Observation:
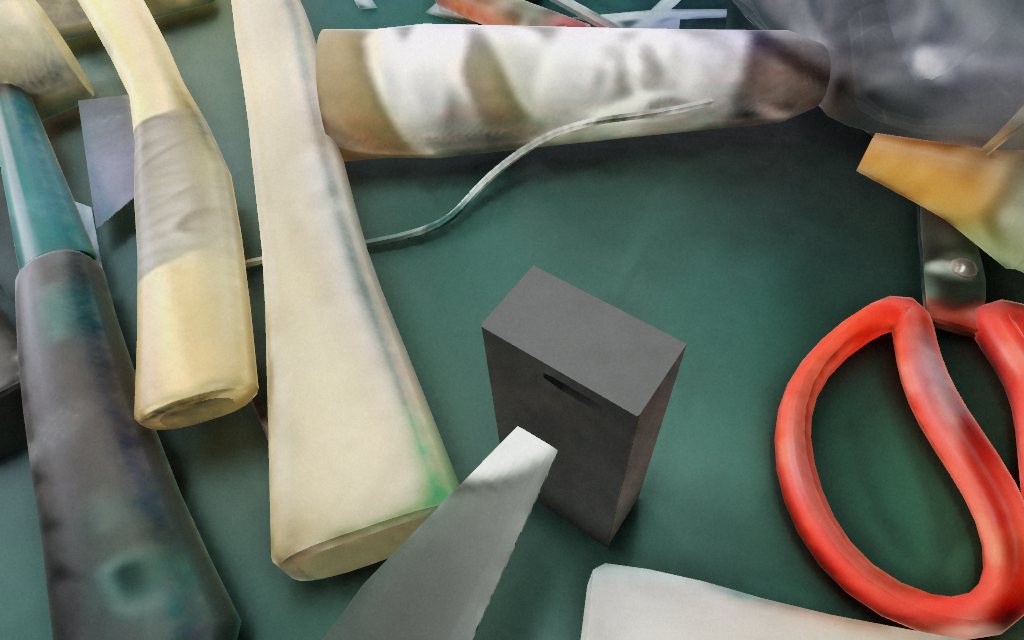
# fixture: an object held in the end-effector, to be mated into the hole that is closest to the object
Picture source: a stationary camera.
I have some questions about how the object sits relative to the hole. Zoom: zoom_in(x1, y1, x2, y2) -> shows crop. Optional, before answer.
zoom_in(360, 310, 670, 620)
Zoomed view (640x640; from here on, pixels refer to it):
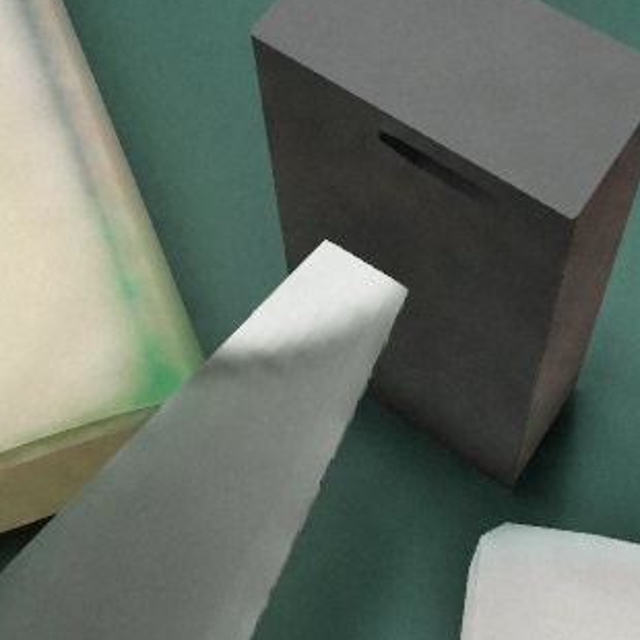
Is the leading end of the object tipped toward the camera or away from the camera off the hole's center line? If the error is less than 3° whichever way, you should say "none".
none
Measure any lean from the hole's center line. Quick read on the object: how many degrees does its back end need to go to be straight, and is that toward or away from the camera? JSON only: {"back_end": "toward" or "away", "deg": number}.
{"back_end": "toward", "deg": 2}
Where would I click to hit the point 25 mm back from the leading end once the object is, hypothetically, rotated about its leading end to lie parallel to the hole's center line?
[174, 523]
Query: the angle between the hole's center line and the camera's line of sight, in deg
65°
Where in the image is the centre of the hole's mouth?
[437, 170]
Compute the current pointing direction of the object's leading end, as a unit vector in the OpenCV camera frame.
[0.53, -0.74, 0.42]
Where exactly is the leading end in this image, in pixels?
[366, 265]
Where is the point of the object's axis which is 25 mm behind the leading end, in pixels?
[194, 540]
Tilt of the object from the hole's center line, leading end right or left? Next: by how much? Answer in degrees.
left, 4°
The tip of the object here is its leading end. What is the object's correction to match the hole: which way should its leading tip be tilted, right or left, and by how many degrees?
Right, 4 degrees
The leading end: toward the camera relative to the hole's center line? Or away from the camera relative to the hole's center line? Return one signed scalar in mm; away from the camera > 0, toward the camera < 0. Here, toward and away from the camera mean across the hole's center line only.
0
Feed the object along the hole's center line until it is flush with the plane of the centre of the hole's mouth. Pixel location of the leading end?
[437, 170]
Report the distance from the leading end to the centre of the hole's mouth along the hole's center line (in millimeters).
11 mm
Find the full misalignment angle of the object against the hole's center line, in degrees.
5°
